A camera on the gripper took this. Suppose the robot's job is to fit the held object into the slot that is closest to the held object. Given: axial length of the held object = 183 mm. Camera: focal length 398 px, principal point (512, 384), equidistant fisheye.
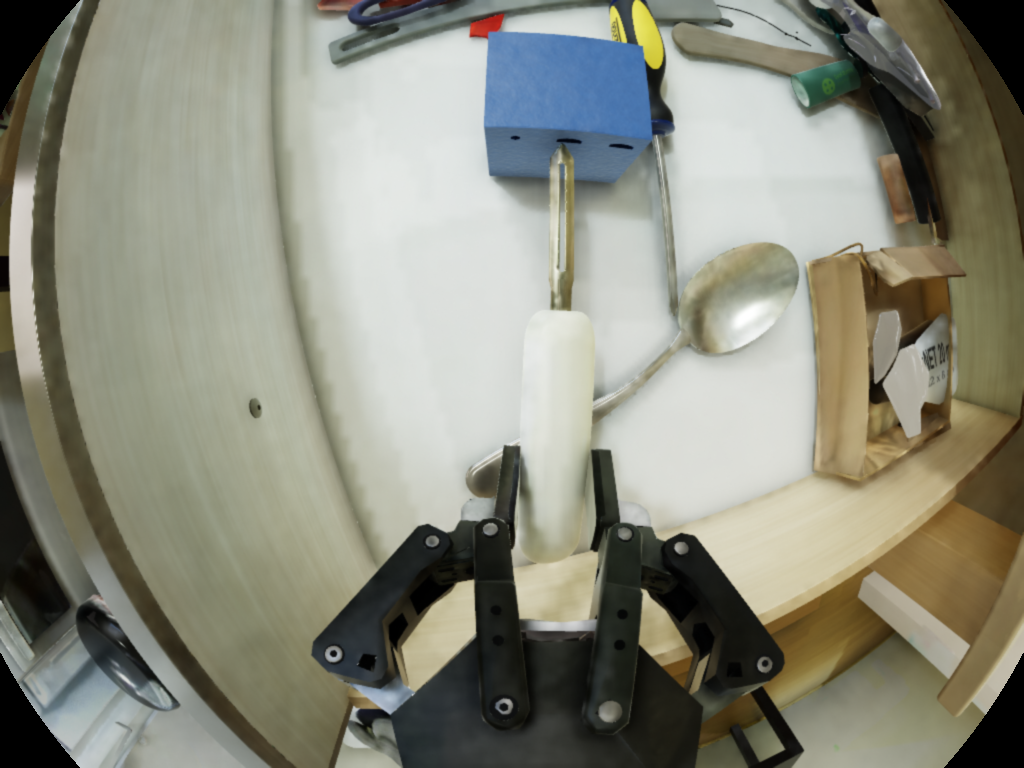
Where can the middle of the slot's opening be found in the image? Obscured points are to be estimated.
(569, 140)
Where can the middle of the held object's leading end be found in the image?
(562, 143)
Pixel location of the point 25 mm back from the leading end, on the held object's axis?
(561, 199)
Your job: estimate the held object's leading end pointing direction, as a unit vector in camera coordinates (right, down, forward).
[0.03, -0.98, -0.19]
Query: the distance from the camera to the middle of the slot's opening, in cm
17.4 cm
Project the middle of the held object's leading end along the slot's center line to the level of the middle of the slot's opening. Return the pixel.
(562, 139)
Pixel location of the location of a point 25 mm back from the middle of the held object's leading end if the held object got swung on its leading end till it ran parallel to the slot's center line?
(562, 199)
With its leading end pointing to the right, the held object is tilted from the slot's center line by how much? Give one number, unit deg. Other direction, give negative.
0.5
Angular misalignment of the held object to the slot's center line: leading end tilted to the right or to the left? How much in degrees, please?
right, 0.5°
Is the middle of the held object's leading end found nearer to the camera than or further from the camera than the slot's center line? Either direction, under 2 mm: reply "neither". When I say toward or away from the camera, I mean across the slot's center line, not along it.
neither
